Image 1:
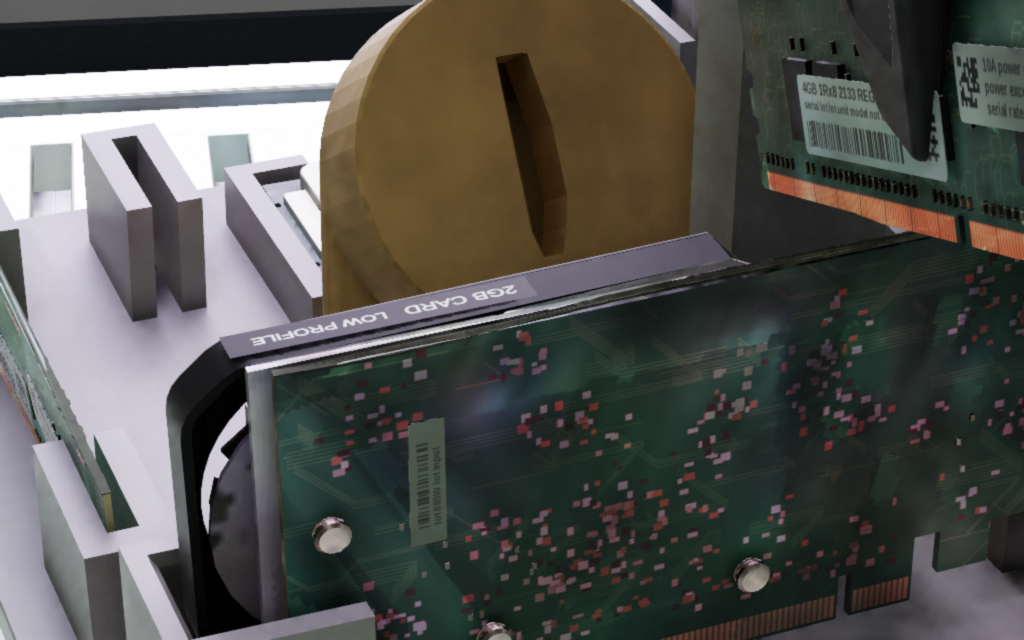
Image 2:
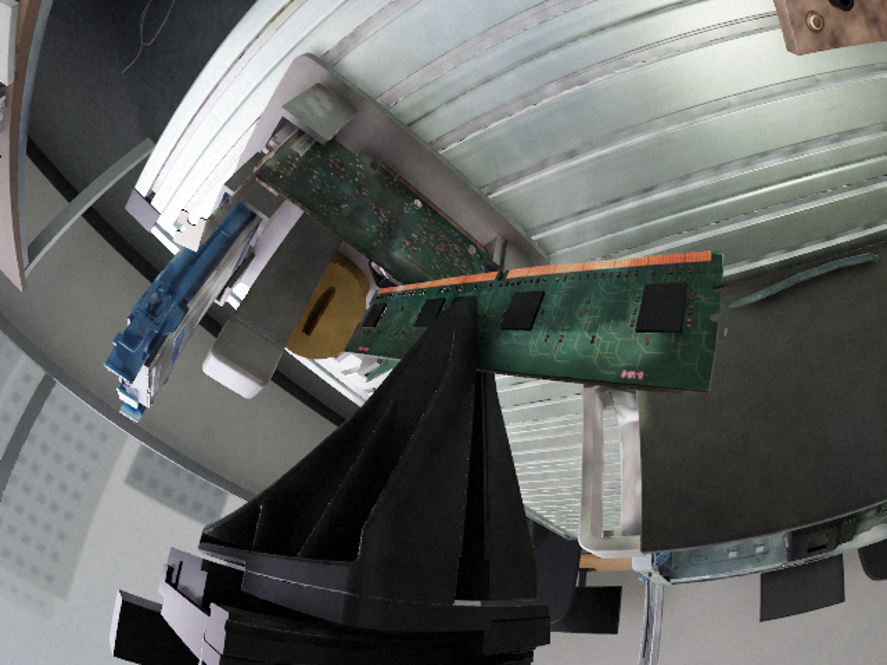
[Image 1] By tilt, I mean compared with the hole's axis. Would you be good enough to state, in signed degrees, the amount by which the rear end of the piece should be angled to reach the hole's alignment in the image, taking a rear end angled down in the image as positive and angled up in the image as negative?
-9°
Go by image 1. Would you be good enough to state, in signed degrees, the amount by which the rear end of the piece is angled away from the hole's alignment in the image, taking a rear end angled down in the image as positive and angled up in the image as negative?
+9°
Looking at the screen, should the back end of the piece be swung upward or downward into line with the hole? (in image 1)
upward
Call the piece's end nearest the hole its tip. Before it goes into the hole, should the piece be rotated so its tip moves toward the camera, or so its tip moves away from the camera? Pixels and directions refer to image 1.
It should be rotated so its tip moves toward the camera.
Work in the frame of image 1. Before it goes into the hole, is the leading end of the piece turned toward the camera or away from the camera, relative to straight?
away
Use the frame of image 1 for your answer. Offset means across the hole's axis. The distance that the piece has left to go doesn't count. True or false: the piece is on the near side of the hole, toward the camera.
True
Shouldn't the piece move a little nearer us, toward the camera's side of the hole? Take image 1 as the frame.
No
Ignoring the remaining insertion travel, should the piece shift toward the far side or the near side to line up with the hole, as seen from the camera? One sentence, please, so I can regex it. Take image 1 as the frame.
It should shift toward the far side.
